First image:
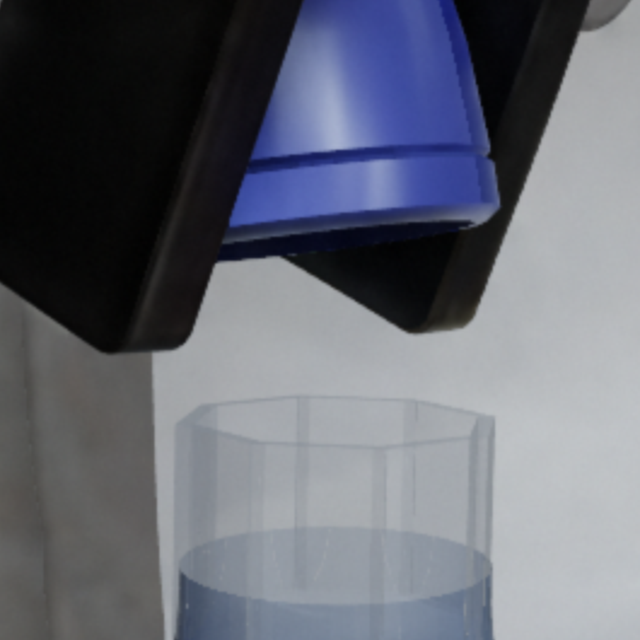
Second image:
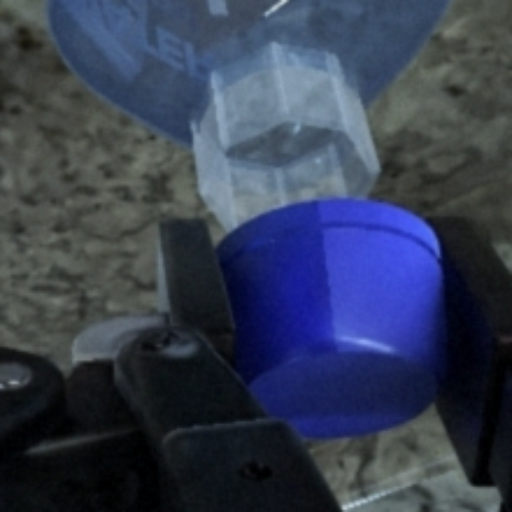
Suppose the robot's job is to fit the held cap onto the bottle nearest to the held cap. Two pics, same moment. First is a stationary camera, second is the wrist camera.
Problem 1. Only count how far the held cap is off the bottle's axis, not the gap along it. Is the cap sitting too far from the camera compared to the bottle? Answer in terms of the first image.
No
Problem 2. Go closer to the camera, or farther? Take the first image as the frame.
Farther.
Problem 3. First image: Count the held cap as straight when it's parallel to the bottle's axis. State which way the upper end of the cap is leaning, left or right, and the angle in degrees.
Left, 8 degrees
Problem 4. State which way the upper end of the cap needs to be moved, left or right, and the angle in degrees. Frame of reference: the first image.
Right, 8 degrees
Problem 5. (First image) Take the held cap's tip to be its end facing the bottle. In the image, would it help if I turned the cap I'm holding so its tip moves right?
No
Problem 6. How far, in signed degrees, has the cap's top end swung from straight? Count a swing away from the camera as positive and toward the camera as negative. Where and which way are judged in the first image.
+8°
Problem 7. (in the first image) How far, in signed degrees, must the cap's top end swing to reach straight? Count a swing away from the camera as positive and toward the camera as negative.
-8°
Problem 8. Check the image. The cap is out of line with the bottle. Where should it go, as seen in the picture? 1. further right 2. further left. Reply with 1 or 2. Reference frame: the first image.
1
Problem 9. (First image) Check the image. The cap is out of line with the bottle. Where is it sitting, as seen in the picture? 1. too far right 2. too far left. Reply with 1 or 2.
2
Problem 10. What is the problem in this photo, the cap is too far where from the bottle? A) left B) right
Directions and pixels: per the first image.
A
